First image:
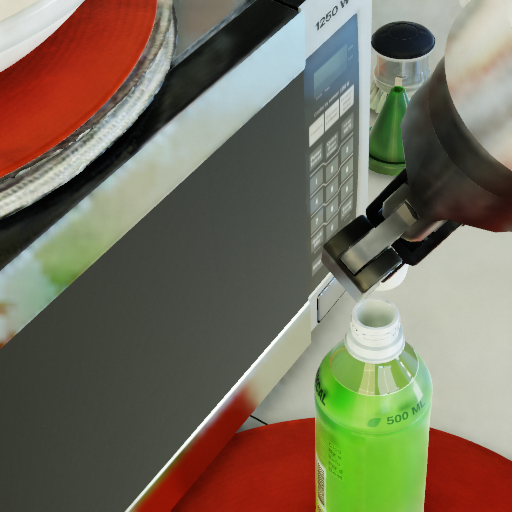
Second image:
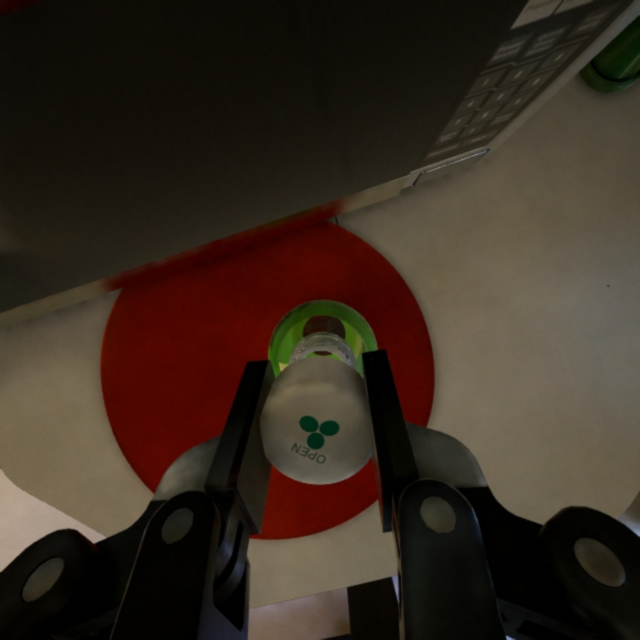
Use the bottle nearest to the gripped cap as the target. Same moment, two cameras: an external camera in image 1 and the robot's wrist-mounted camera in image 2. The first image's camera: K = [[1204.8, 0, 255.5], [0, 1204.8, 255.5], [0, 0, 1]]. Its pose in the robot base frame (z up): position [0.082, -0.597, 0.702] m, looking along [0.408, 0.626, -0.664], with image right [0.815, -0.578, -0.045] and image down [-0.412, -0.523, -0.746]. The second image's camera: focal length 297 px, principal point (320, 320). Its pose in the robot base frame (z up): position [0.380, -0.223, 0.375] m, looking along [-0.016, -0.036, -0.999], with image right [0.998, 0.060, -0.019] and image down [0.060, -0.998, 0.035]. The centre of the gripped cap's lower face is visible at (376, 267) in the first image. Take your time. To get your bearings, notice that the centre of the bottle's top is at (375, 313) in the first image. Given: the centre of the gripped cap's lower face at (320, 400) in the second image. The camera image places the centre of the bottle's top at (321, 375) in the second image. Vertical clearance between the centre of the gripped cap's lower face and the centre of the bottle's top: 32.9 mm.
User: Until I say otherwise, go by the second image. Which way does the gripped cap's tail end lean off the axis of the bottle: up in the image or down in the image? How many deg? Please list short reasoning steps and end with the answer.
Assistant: Leading end at (320, 400)
10 mm back along its center line: (318, 420)
If it were straight, that would be at (319, 411)
The difference has a component of 8.9 px down in the image
At about 3.68 px/mm, that's 8.9 / 3.68 = 2.4 mm
Its tail end leans asin(2.4 / 10) = 14° that way, so its leading end points up in the image
So: Down, 14°
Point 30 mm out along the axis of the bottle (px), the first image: (376, 271)
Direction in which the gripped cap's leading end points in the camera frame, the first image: [-0.09, 0.59, 0.80]
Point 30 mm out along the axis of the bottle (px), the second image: (320, 396)
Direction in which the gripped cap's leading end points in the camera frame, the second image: [0.05, -0.27, 0.96]
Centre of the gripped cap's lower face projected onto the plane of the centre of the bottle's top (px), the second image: (321, 376)
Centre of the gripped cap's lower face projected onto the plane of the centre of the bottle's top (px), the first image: (375, 313)
